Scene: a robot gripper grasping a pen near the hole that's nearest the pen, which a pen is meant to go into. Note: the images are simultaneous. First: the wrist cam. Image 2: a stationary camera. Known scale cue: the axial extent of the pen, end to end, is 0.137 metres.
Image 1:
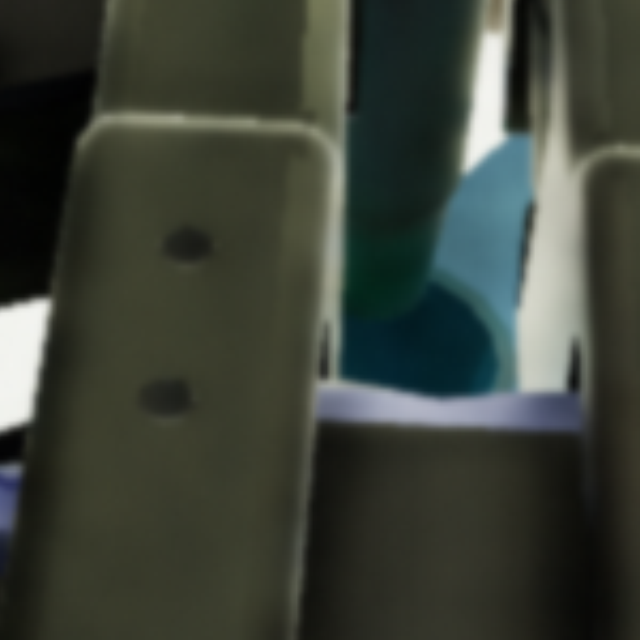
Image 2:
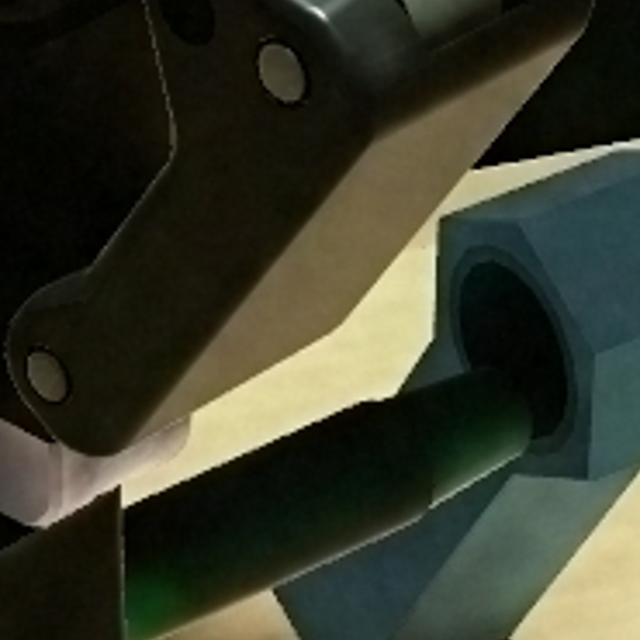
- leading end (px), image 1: (373, 278)
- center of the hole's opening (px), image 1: (395, 348)
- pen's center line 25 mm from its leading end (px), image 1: (398, 65)
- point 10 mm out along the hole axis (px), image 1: (425, 264)
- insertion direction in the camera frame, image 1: [-0.26, 0.69, 0.67]
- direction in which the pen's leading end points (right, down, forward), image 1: [-0.12, 0.66, 0.74]
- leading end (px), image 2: (498, 411)
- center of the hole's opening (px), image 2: (512, 350)
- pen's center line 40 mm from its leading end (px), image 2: (171, 559)
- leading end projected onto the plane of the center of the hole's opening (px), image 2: (530, 398)
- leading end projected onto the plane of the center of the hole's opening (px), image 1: (364, 307)
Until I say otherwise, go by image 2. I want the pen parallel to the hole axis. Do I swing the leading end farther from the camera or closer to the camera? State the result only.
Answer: closer
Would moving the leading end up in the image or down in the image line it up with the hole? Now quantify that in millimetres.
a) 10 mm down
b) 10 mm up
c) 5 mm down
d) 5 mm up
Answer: d
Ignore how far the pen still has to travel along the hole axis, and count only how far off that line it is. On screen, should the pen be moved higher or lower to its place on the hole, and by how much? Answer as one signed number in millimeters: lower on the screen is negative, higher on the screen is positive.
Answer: +5 mm
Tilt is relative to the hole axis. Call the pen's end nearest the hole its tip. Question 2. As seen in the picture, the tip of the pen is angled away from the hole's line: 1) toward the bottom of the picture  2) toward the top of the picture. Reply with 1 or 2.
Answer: 2
